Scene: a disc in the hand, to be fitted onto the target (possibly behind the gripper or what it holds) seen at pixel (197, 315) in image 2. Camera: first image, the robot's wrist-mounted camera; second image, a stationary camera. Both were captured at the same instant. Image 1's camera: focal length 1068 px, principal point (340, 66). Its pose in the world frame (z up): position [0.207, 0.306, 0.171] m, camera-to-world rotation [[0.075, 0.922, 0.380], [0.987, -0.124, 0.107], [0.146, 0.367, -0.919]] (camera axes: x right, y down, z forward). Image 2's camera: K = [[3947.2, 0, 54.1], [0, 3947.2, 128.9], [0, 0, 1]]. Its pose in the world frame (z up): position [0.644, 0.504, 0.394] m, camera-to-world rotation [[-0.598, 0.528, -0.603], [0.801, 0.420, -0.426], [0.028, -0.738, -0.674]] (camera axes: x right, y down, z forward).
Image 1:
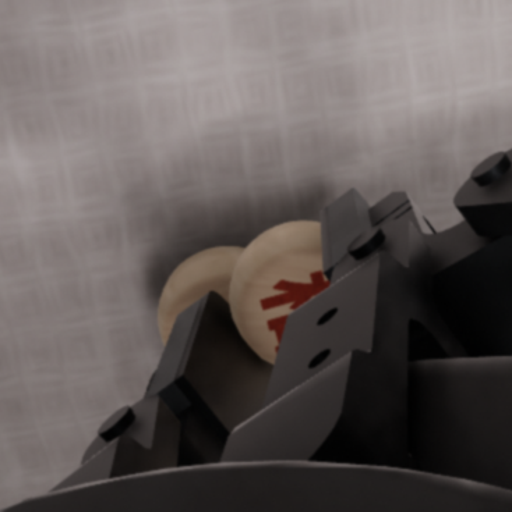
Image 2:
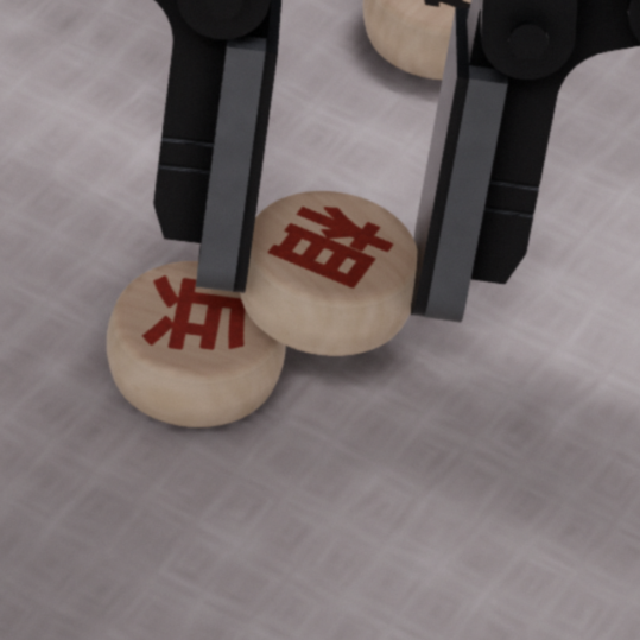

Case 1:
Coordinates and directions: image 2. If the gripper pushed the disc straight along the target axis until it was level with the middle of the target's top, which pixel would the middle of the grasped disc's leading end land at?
(322, 316)
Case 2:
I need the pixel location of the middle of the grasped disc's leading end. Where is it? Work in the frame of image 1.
(299, 278)
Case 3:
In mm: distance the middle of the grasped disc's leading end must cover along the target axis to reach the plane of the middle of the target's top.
2.7 mm
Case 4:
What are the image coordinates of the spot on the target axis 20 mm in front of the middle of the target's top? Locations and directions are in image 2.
(205, 209)
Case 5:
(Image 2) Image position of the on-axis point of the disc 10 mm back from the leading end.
(333, 247)
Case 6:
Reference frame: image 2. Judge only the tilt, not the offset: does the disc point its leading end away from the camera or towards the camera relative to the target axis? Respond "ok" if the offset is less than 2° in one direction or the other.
towards
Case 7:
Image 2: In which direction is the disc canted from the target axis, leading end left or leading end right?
left
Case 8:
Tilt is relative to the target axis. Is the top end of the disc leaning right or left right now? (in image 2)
Right
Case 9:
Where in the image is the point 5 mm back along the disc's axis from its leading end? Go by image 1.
(302, 293)
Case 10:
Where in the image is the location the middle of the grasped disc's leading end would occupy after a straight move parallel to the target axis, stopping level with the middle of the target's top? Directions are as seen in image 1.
(297, 270)
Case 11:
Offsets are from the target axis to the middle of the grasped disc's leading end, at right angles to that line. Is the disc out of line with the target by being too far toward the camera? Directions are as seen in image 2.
No
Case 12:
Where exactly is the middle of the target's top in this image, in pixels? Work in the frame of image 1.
(227, 331)
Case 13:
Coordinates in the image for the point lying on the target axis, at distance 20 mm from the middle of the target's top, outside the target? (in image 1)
(234, 405)
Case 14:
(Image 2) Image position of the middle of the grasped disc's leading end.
(323, 301)
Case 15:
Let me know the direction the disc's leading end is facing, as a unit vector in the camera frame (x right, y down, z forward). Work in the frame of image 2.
[-0.08, 0.77, 0.64]
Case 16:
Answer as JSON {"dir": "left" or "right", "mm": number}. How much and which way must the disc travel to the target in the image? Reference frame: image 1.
{"dir": "left", "mm": 13.5}
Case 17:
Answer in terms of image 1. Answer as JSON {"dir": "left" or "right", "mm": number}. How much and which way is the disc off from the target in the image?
{"dir": "right", "mm": 13.5}
